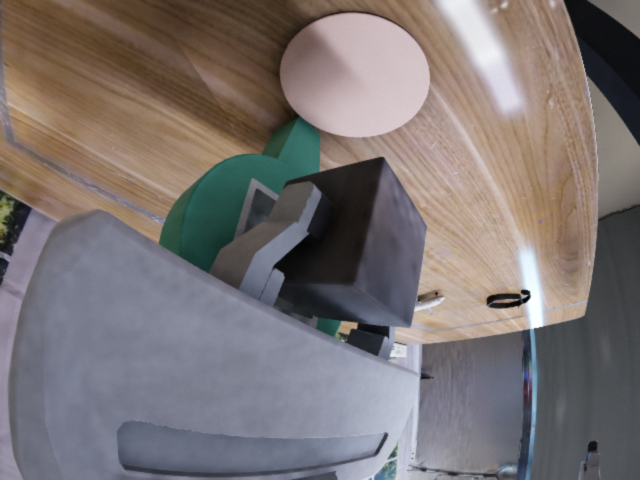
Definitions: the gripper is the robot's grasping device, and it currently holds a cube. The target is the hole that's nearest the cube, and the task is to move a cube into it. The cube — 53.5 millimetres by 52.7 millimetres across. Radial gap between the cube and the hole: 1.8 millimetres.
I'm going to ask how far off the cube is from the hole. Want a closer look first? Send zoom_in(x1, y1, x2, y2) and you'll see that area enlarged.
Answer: zoom_in(140, 90, 470, 420)
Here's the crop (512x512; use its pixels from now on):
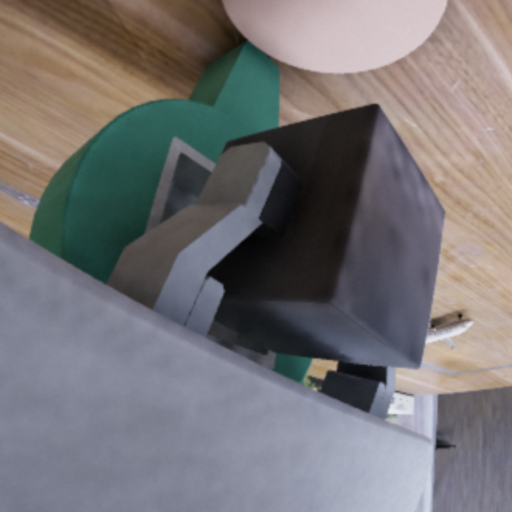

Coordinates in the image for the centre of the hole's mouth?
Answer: [224, 256]

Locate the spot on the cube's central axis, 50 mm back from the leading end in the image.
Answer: [388, 245]

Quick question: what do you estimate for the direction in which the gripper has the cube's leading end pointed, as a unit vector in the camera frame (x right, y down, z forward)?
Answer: [-0.77, 0.06, 0.64]

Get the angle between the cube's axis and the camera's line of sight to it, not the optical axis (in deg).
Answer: 46.6°

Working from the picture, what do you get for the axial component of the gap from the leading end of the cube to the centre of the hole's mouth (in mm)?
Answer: 13.2 mm

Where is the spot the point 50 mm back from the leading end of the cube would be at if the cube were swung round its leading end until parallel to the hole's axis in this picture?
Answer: [383, 212]

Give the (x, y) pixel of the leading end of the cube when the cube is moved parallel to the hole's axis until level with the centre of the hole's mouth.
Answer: [223, 259]

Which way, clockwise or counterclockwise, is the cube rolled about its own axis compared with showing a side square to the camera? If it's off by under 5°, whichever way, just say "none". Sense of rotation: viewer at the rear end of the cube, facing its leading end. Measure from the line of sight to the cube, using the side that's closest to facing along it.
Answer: Clockwise

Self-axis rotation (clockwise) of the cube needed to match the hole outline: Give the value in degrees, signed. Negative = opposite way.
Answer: -4.0

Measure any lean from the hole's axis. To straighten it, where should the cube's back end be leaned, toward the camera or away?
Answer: It should be leaned away from the camera.

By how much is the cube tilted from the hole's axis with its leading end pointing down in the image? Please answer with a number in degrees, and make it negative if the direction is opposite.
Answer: -9.9

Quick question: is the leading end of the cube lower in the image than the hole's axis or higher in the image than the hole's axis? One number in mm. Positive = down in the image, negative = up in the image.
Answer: 0.8

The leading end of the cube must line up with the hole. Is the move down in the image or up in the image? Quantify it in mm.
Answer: Up, 0.8 mm
